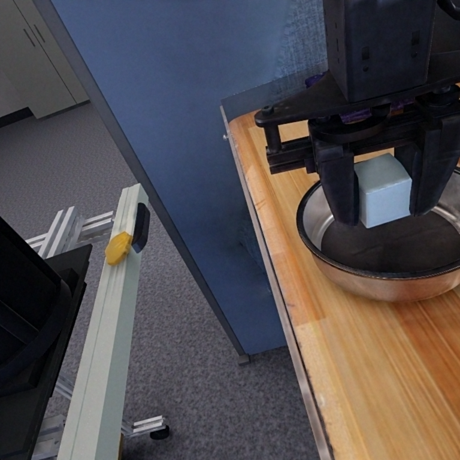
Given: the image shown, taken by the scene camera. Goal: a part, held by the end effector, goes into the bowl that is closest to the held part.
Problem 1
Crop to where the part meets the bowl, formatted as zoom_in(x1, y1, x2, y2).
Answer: zoom_in(180, 50, 460, 330)
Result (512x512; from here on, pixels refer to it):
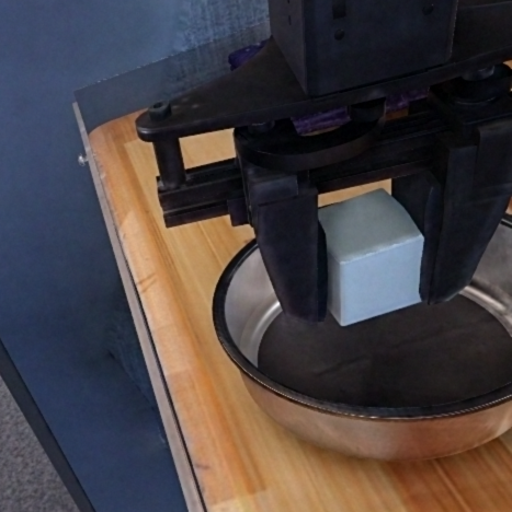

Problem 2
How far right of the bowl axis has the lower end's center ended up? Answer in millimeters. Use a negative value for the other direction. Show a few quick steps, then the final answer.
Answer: Lower end at [360, 288], bowl at [377, 287]
Gap along the axis ≈ 1.2 mm
Pushed straight in, it lands at [360, 292]
Its miss has a component of 17.0 px left
Scale that way ≈ 3.84 px/mm
Offset = 17.0 / 3.84 = 4.4 mm
Answer: -4.4

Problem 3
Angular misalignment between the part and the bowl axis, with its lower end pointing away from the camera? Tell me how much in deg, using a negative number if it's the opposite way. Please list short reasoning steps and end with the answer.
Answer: If it were straight, the part would be seen about 49° from end-on
It's seen about 48° from end-on
Its rear end leans 49 - 48 = 1° closer to the camera, so its lower end points farther from the camera
Answer: 1

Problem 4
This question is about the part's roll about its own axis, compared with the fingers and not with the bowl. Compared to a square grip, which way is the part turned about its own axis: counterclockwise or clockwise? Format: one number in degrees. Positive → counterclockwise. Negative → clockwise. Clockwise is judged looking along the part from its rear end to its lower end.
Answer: 11

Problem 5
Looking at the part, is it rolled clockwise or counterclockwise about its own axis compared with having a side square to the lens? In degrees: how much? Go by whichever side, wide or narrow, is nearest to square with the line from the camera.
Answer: Counterclockwise, 26°

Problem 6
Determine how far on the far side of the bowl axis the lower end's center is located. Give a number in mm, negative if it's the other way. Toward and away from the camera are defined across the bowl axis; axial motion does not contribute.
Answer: -2.0

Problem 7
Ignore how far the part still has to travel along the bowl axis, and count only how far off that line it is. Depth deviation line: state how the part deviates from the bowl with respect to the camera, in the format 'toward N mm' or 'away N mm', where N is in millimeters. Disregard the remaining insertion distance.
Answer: toward 2.0 mm
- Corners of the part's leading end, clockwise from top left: [303, 277], [379, 252], [426, 301], [340, 328]
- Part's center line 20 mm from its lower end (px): [361, 232]
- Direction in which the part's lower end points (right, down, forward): [0.29, 0.71, 0.65]
